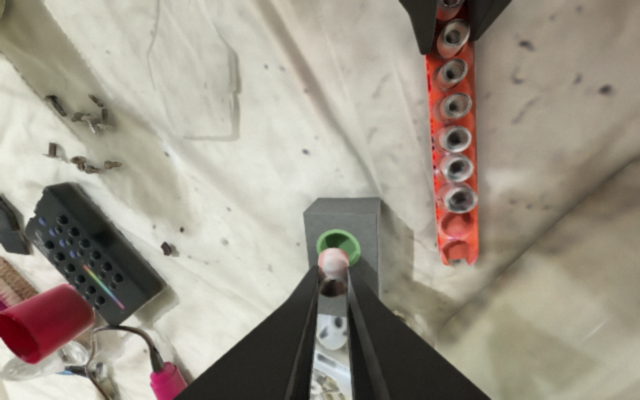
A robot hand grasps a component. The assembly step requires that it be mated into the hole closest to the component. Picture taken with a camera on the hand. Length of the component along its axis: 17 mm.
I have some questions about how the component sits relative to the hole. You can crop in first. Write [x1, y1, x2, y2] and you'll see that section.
[280, 210, 380, 310]
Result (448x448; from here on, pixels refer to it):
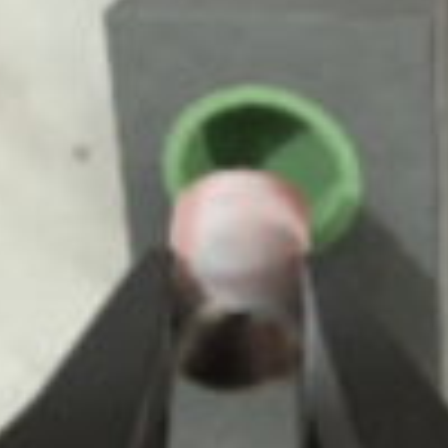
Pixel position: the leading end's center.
(240, 217)
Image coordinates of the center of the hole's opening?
(259, 175)
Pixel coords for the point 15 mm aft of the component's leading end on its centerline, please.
(240, 336)
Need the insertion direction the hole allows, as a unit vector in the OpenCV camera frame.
[0.27, -0.29, 0.92]
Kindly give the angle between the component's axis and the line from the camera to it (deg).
46°
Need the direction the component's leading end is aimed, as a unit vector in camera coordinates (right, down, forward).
[0.05, -0.54, 0.84]
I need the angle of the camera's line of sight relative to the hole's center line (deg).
31°
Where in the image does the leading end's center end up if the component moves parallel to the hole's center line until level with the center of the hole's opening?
(259, 174)
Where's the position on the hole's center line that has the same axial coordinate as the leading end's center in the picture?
(240, 219)
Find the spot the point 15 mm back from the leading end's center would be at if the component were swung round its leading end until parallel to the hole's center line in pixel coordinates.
(204, 300)
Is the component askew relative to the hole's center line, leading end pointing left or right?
left
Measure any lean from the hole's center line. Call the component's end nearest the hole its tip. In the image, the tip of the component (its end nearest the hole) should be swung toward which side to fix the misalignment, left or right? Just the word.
right
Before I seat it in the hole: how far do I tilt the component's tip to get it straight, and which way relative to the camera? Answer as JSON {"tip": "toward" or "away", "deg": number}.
{"tip": "away", "deg": 10}
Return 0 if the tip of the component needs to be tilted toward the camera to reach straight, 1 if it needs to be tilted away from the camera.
1
